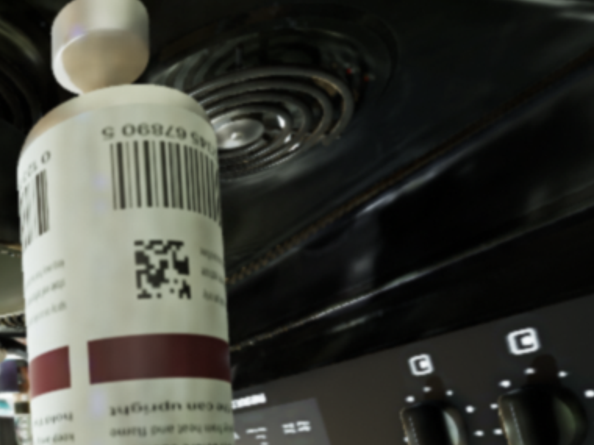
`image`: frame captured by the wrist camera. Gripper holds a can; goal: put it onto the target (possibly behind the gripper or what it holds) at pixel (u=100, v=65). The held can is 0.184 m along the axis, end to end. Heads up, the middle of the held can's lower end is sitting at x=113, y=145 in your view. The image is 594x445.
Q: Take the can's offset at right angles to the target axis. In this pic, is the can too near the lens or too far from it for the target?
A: Too far

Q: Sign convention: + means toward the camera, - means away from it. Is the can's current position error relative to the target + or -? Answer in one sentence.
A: The error is -.

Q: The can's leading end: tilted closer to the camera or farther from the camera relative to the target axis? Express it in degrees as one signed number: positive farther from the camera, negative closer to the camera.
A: 0

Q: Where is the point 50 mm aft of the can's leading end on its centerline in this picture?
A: x=123, y=327

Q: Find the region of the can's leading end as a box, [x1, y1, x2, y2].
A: [21, 80, 209, 192]

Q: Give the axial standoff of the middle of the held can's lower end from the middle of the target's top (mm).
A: 20.9 mm

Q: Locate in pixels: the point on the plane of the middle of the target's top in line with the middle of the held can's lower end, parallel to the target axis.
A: x=110, y=69
